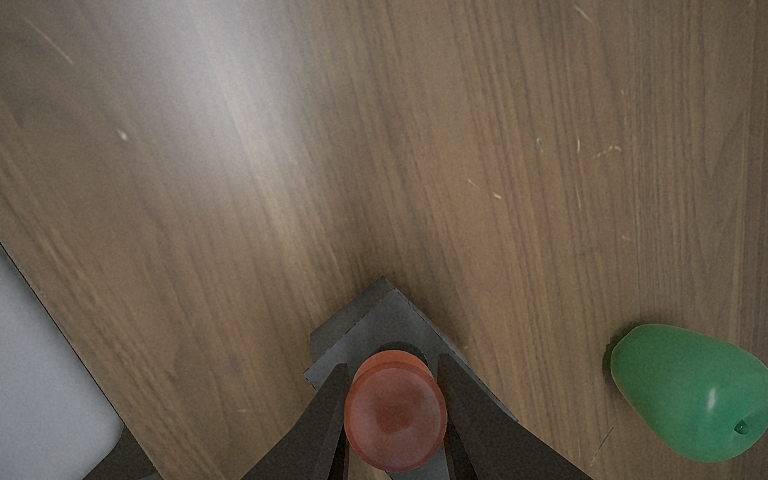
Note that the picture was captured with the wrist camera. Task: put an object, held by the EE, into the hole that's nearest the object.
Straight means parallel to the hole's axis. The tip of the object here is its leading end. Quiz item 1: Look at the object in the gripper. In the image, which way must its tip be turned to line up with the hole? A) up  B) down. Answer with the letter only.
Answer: B
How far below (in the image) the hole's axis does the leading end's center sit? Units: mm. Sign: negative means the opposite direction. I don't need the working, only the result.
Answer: 0
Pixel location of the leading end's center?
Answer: (393, 394)
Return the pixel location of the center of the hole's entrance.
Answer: (397, 377)
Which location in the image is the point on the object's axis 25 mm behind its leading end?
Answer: (395, 416)
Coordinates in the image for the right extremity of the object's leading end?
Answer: (436, 394)
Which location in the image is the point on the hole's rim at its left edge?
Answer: (362, 377)
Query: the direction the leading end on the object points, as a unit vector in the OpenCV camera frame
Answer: [0.01, 0.18, 0.98]
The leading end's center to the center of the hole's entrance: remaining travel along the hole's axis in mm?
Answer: Hard to tell from nearly end-on: about 30 to 47 mm. A side view would help.
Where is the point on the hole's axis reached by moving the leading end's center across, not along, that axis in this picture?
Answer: (402, 393)
